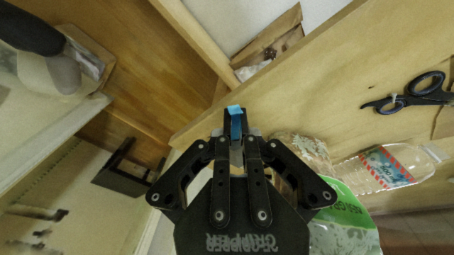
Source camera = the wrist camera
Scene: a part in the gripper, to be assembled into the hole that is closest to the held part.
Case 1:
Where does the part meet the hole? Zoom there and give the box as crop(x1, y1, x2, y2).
crop(170, 70, 270, 170)
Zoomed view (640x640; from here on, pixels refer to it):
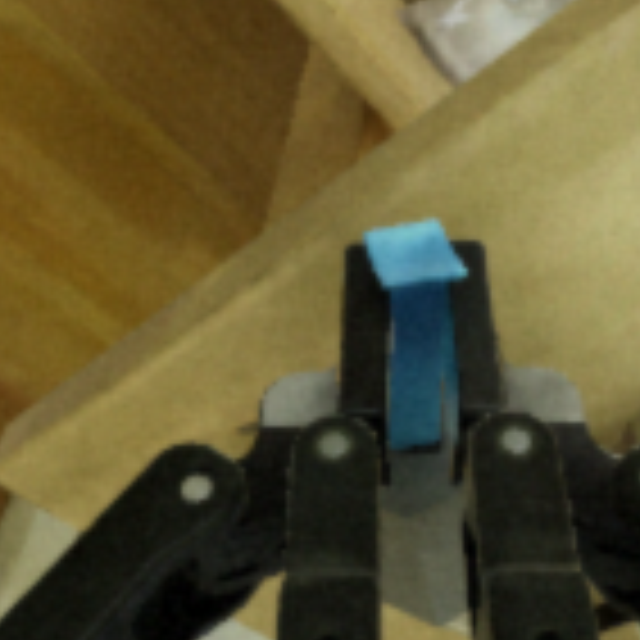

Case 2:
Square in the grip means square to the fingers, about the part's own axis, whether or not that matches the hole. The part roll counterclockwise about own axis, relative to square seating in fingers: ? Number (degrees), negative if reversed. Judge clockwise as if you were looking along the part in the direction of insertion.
12

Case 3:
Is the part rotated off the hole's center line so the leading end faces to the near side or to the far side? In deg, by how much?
Far side, 11°

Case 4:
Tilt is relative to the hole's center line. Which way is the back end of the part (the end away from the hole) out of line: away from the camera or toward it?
Toward it

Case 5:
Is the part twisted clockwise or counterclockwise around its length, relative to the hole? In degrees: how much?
Counterclockwise, 14°

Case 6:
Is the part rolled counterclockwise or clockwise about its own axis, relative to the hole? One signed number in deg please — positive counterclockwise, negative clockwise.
14

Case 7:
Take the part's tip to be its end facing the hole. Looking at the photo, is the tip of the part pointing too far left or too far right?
It's pointing too far left.

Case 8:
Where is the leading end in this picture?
[404, 432]

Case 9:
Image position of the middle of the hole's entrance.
[410, 440]

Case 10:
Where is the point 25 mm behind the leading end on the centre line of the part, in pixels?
[405, 359]

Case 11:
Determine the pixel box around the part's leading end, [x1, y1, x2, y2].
[370, 411, 439, 454]

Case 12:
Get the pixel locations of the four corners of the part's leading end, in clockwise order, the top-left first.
[370, 422], [429, 411], [439, 442], [378, 454]

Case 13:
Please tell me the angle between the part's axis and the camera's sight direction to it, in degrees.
34°

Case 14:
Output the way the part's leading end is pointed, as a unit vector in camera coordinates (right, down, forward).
[0.03, 0.61, 0.79]

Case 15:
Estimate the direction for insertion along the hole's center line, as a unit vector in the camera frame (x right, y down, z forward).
[0.20, 0.72, 0.67]

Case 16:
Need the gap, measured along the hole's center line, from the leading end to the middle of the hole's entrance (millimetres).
3.2 mm

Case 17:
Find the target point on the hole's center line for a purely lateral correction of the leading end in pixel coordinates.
[408, 429]

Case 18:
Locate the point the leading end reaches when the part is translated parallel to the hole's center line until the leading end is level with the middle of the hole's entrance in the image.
[407, 442]
